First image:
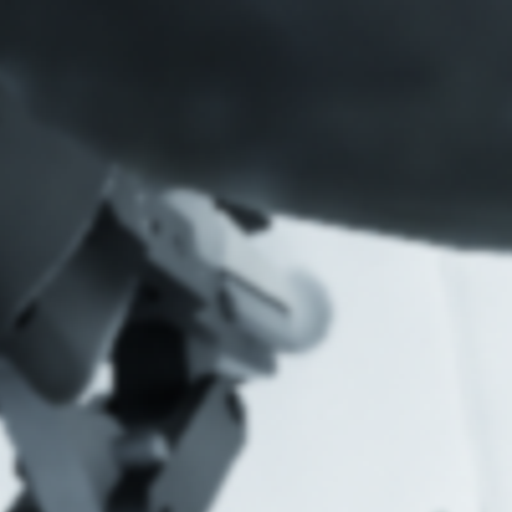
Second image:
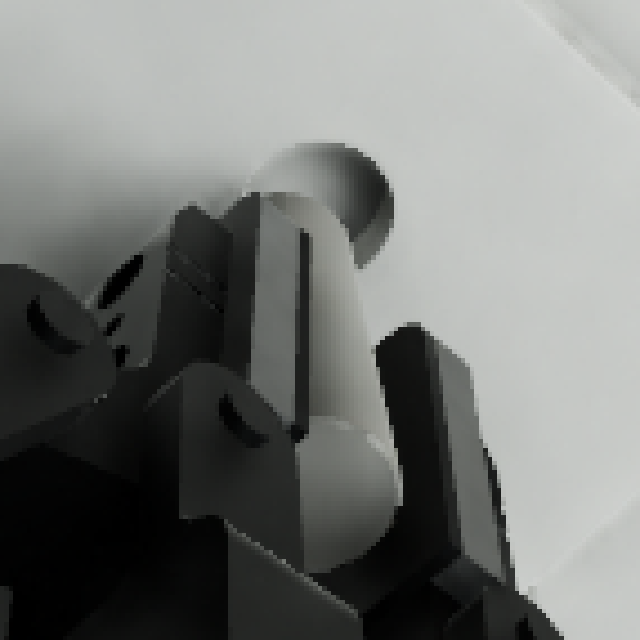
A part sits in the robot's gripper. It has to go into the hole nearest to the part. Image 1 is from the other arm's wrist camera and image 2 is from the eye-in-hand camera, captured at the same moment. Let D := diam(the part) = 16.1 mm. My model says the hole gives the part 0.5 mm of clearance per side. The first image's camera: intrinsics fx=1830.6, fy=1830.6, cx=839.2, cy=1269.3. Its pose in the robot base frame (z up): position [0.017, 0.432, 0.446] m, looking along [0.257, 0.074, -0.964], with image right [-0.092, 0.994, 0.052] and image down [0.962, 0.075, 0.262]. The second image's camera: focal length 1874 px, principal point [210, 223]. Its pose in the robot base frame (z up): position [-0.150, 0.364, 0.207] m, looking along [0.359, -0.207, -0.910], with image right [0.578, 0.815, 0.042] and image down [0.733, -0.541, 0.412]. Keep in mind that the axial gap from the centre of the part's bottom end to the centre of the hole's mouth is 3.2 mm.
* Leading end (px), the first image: [257, 304]
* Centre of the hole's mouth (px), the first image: [289, 308]
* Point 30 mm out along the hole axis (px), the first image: [253, 271]
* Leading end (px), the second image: [279, 257]
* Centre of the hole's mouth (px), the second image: [317, 213]
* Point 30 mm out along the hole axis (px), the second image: [346, 338]
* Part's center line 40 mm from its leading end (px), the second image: [305, 444]
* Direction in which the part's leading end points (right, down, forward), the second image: [-0.03, -0.42, 0.91]
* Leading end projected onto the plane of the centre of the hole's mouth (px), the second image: [277, 245]
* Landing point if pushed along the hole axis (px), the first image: [261, 308]
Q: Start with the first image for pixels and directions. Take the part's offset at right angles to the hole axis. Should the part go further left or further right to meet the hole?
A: right
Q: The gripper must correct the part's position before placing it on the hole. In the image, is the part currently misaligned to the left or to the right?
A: To the left
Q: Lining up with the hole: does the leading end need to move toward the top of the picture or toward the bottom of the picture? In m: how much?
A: 0.0000 m
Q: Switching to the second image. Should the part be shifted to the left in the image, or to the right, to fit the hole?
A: It should be shifted to the right.
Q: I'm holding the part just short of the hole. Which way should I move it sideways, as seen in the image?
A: Right.
